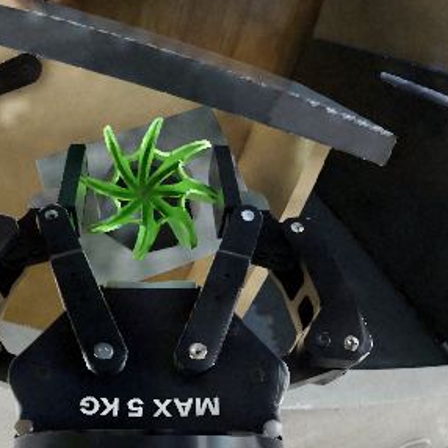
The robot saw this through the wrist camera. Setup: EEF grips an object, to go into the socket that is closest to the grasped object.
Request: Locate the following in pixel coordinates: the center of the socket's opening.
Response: (147, 200)

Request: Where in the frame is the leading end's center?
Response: (144, 194)

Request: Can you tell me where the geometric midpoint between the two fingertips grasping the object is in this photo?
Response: (148, 153)

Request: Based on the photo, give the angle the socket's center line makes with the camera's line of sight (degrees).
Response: 11.6

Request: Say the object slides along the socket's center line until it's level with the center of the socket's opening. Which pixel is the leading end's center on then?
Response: (143, 199)

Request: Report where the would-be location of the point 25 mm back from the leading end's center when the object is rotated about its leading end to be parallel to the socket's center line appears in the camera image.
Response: (146, 182)

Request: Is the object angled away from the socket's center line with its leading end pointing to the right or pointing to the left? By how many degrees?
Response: 0.8 deg left

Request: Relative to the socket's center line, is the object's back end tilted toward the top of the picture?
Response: No

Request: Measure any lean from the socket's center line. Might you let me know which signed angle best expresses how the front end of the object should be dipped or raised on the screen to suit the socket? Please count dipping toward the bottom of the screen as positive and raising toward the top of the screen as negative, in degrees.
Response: +8.9°
